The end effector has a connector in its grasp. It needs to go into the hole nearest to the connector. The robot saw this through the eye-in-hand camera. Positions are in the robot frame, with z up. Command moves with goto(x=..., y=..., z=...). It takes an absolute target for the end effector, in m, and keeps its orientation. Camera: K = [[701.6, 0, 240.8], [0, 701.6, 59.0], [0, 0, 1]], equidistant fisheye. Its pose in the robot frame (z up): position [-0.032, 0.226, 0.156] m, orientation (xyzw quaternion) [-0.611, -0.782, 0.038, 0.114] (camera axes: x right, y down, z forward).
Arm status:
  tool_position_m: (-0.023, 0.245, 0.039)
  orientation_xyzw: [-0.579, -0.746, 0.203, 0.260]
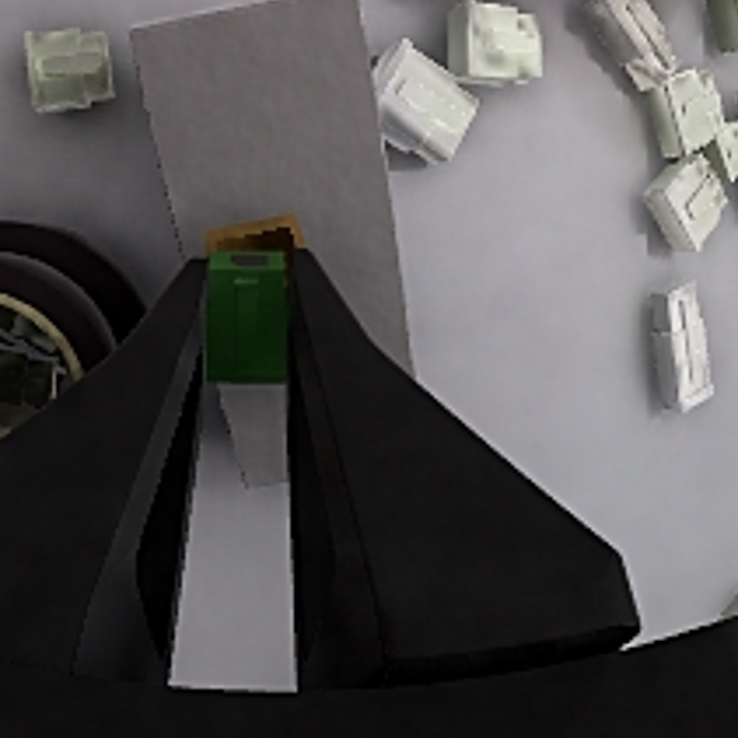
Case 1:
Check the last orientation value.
[-0.579, -0.746, 0.203, 0.260]

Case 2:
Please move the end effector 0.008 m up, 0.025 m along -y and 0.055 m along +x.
goto(x=0.032, y=0.220, z=0.047)
